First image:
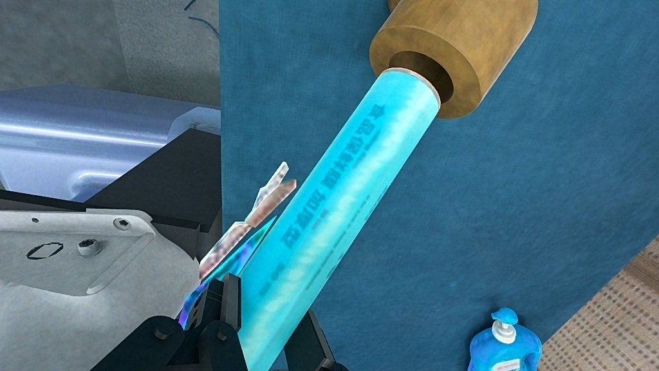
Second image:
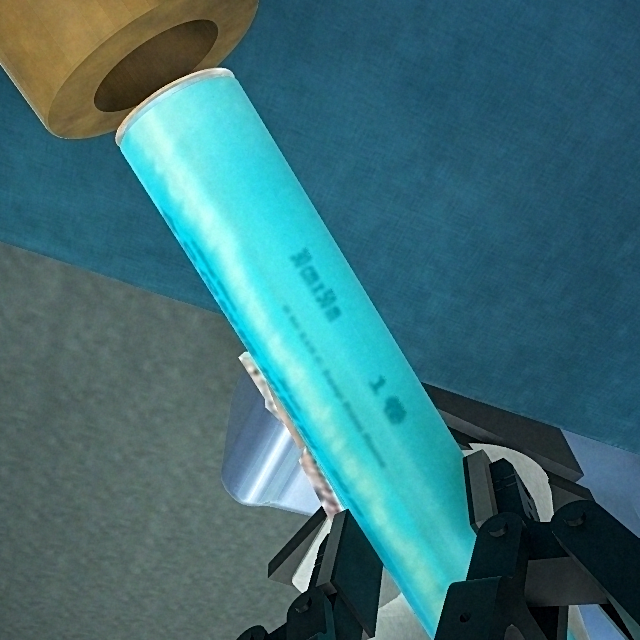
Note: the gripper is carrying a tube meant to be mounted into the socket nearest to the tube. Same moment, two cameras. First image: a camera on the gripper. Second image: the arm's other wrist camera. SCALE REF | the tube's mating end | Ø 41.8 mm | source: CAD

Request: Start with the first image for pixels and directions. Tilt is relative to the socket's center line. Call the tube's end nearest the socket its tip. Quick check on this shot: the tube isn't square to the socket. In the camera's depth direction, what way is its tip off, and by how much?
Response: Away from the camera, 4°
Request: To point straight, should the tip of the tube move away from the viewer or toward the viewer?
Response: toward
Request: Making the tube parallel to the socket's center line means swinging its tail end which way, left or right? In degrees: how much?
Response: left, 1 degree
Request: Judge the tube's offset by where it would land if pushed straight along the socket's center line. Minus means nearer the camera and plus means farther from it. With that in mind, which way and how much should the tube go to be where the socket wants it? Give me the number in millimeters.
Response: +3.0 mm
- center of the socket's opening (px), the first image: (418, 80)
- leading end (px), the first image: (408, 93)
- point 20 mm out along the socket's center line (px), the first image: (400, 105)
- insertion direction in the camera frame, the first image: [0.58, -0.81, 0.03]
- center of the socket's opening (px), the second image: (157, 68)
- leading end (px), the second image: (173, 106)
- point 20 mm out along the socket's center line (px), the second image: (195, 125)
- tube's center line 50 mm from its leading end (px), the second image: (260, 245)
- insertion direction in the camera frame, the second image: [-0.55, -0.82, -0.16]
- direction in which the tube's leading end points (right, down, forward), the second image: [-0.52, -0.85, -0.10]
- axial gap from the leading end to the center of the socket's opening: 12.2 mm
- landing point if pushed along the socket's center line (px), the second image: (150, 71)
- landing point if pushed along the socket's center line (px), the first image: (420, 77)
